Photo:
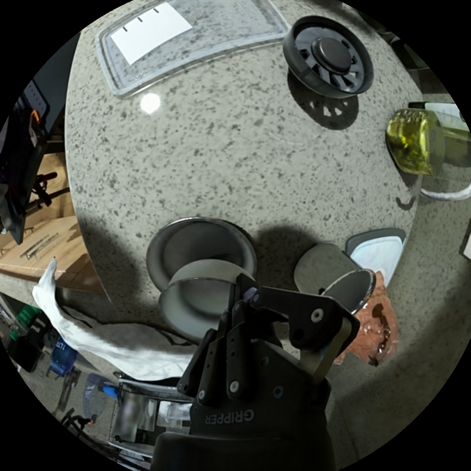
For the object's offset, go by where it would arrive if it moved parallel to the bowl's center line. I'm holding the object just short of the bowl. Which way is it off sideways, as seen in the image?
Right.
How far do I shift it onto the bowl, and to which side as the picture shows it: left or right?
19 mm to the left
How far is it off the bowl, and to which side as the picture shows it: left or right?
19 mm to the right
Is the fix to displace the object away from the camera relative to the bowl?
No
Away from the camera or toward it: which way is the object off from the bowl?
away
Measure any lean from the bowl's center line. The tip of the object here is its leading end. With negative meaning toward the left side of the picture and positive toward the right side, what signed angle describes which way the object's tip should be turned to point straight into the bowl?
-6.7°
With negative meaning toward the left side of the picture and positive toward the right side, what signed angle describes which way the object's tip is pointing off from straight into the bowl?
+6.7°
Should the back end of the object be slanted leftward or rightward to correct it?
It should be slanted rightward.
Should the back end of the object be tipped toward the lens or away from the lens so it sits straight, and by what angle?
Toward the lens, 2.2°
